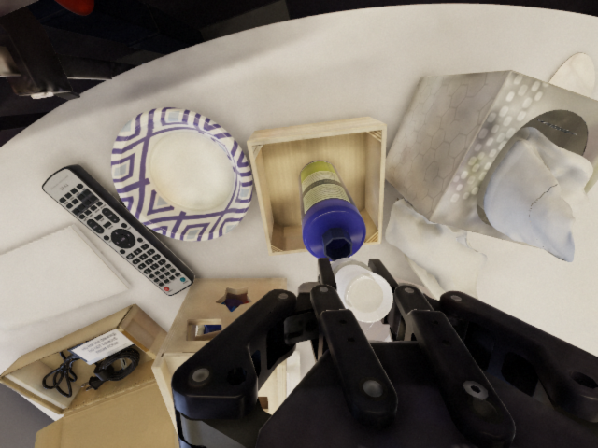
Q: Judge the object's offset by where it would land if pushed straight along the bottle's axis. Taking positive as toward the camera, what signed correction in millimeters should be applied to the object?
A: +2.1 mm
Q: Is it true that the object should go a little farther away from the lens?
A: No
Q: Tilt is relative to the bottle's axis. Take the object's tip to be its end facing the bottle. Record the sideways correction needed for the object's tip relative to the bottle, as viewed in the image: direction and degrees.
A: Right, 8°
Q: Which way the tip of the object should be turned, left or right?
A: It should be turned to the right.
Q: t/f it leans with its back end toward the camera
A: true
